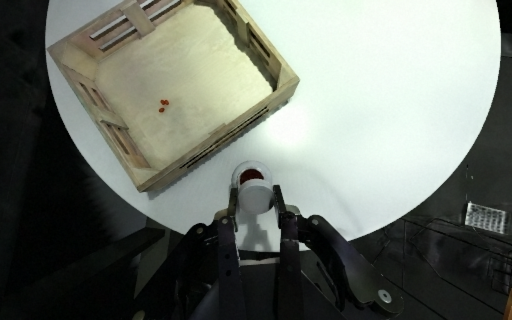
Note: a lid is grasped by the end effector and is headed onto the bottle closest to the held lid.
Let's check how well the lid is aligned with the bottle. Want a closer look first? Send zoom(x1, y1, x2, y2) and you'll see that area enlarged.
zoom(210, 140, 310, 240)
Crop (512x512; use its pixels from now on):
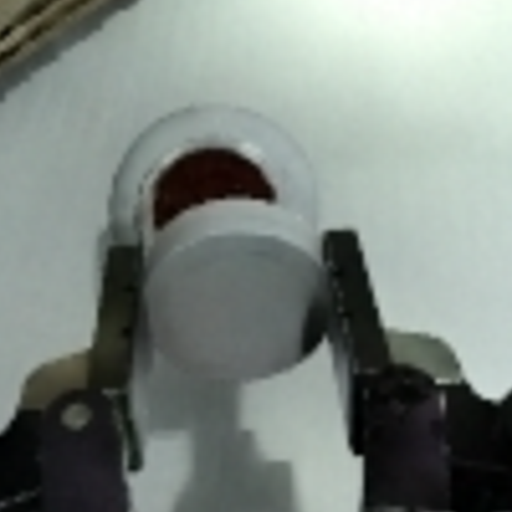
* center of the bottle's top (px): [211, 214]
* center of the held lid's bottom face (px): [236, 275]
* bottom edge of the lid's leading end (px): [235, 346]
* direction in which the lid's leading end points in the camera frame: [-0.03, -0.45, 0.89]
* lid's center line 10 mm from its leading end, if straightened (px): [236, 282]
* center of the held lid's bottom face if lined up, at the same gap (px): [210, 217]
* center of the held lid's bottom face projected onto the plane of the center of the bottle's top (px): [236, 268]
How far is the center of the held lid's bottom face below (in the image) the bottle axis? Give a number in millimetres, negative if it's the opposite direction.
12.4
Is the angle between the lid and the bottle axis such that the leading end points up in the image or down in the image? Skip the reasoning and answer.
up
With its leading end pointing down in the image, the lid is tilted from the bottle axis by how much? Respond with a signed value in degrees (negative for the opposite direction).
-32
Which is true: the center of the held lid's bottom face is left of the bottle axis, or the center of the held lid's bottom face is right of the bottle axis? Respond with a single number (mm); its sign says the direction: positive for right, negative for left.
5.7
